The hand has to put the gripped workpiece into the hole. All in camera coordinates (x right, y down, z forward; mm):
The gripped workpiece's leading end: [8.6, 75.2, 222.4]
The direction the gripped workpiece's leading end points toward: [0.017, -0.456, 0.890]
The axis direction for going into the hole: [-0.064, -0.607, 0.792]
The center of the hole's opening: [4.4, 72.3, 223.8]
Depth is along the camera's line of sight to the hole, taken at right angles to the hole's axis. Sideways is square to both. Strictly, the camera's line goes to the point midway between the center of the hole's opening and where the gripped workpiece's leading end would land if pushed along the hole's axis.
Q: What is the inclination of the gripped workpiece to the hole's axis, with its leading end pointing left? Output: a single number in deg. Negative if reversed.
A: -4
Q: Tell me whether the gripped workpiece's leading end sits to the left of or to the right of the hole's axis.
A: right
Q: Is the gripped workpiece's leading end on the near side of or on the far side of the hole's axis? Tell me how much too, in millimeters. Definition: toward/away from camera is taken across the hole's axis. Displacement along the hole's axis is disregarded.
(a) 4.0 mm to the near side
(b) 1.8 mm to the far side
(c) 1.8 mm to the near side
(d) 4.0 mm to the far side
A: b
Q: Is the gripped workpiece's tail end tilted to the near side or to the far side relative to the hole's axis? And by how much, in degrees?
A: near side, 11°
